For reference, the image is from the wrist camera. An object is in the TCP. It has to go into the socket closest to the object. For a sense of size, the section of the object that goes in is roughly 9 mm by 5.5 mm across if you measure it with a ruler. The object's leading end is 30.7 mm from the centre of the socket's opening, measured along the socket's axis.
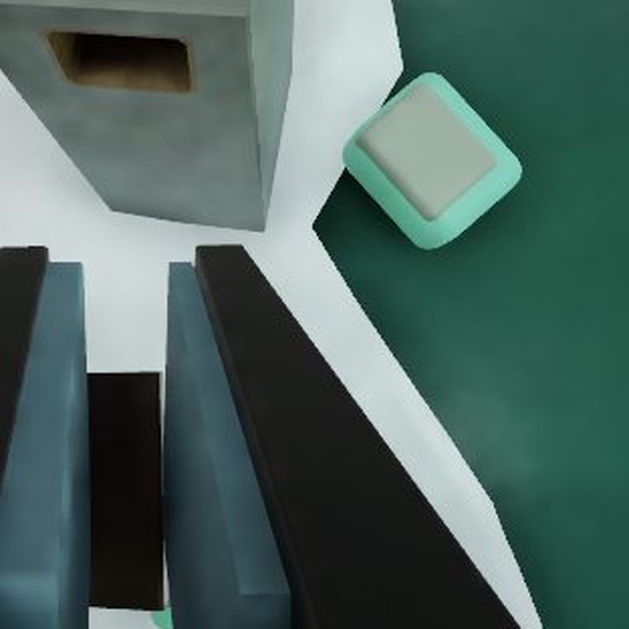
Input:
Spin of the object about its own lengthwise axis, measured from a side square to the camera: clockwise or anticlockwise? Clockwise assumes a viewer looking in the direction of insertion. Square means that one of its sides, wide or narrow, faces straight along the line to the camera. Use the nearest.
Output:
anticlockwise

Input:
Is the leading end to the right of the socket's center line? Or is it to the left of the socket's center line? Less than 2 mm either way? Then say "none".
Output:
right

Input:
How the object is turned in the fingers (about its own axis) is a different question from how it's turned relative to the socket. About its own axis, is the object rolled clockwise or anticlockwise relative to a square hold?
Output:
anticlockwise

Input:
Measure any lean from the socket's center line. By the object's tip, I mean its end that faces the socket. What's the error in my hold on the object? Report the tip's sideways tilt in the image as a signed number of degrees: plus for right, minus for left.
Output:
-11°

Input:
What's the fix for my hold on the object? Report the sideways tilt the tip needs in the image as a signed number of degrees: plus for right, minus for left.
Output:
11°
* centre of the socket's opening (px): (121, 63)
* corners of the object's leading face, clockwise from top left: (70, 372), (158, 371), (167, 371), (84, 373)
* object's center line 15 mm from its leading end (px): (122, 521)
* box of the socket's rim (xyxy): [37, 30, 198, 93]
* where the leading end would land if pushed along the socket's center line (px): (172, 76)
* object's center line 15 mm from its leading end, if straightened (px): (93, 520)
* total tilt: 11°
